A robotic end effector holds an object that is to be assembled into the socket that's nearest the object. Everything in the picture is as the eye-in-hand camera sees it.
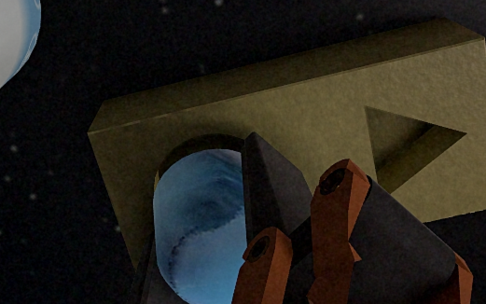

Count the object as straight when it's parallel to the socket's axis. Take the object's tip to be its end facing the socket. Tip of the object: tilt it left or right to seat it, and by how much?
Right by 6°
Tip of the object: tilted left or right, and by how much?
Left by 6°
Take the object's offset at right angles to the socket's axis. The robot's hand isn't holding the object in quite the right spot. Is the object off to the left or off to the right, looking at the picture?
It's off to the left.
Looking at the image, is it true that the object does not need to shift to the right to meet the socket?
No
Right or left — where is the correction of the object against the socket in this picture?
Right
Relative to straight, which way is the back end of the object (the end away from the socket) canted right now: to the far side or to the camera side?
Far side
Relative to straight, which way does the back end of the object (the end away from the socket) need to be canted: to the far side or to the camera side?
Camera side
